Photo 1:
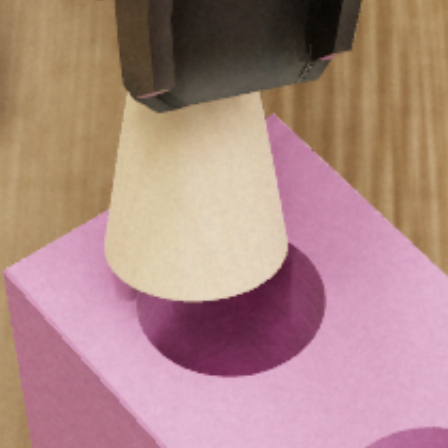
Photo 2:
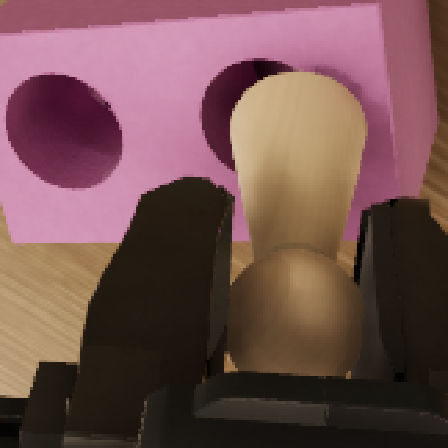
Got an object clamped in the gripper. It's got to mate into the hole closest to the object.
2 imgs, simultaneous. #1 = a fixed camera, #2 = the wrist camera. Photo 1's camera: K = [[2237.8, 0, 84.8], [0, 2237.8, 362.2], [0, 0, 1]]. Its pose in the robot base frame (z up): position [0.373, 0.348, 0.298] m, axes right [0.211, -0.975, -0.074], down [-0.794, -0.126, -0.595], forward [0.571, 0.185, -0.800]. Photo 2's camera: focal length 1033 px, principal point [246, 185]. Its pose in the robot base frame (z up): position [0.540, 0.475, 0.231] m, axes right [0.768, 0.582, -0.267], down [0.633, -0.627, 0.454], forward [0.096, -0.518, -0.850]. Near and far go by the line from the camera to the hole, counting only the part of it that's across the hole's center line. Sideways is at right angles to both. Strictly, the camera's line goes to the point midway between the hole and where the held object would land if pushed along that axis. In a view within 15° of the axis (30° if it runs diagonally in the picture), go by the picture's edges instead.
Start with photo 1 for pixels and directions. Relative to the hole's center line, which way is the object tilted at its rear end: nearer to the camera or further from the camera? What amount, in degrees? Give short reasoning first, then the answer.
If it were straight, the object would be seen about 40° from end-on
It's seen about 54° from end-on
Its rear end leans 54 - 40 = 14° further from the camera, so its leading end points nearer to the camera
=> Further, 14°
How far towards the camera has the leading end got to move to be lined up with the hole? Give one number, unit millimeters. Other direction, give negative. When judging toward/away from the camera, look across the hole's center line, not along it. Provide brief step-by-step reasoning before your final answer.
Photo 1: leading end at [195, 247], hole at [230, 300]
Photo 2: leading end at [298, 130], hole at [265, 123]
Let g be the gap along the axis, d the offset away from photo 1's camera, and s the offset to the right in photo 1
s ≈ -4.3 mm
In photo 1 it looks 7.3 mm out along the axis: 0.62 g + 0.79 d + 0.01 s = 7.3
In photo 2 it looks 5.6 mm across the axis (right is positive): 1.0 d + 0.06 s = 5.6
Solving: g = 4.4 mm, d = 5.9 mm
=> 5.9
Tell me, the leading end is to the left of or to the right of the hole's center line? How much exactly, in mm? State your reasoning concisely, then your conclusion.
Leading end at [195, 247], hole at [230, 300]
Gap along the axis ≈ 4.4 mm
Pushed straight in, it lands at [196, 267]
Its miss has a component of 32.3 px to the left
Scale that way ≈ 7.47 px/mm
Offset = 32.3 / 7.47 = 4.3 mm
=> Left, 4.3 mm
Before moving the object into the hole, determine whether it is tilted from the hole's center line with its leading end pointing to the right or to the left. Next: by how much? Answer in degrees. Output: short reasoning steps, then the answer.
Leading end at [195, 247]
20 mm back along its center line: [193, 120]
If it were straight, that would be at [190, 146]
The difference has a component of 4.3 px to the right
At about 7.88 px/mm, that's 4.3 / 7.88 = 0.5 mm
Its rear end leans asin(0.5 / 20) = 1° that way, so its leading end points to the left
=> Left, 1°
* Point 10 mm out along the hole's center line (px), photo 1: [229, 253]
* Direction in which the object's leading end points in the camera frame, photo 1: [0.05, 0.78, 0.63]
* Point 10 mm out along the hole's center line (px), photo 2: [251, 145]
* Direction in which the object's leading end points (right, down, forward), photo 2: [0.05, -0.58, 0.81]
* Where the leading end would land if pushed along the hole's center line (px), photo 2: [303, 120]
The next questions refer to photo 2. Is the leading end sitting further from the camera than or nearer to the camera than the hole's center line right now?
Nearer
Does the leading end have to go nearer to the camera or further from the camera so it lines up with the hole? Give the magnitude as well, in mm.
Further, 4.5 mm
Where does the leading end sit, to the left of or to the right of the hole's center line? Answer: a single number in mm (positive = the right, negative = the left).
5.8
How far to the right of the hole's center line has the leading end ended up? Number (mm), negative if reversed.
5.8
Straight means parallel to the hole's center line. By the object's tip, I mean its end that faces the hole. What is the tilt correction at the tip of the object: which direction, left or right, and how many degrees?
Right, 14°
